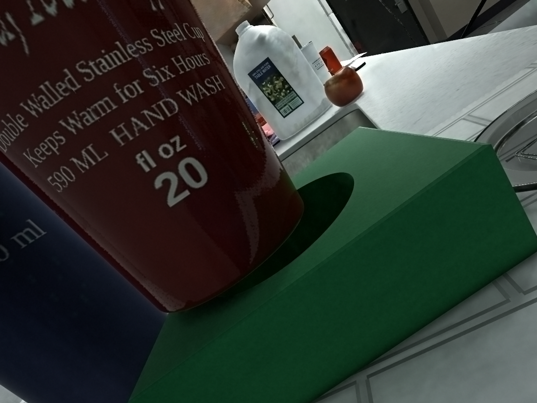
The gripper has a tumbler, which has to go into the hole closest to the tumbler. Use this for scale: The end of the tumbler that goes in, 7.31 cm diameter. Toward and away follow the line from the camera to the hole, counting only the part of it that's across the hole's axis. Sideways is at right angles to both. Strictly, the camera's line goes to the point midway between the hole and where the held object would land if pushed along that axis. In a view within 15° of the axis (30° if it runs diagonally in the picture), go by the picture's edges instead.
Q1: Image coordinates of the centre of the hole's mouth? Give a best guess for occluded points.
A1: (278, 228)

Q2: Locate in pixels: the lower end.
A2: (233, 251)

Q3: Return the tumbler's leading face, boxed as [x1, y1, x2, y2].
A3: [161, 201, 305, 315]

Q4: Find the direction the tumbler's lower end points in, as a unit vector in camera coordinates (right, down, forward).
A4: [0.53, 0.79, 0.31]

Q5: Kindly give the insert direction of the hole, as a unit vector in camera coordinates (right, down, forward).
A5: [0.59, 0.74, 0.32]

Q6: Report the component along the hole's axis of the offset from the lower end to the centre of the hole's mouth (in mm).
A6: 4.8 mm

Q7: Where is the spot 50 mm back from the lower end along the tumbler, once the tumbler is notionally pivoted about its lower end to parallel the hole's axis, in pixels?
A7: (143, 151)

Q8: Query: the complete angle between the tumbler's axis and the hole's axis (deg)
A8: 5 degrees
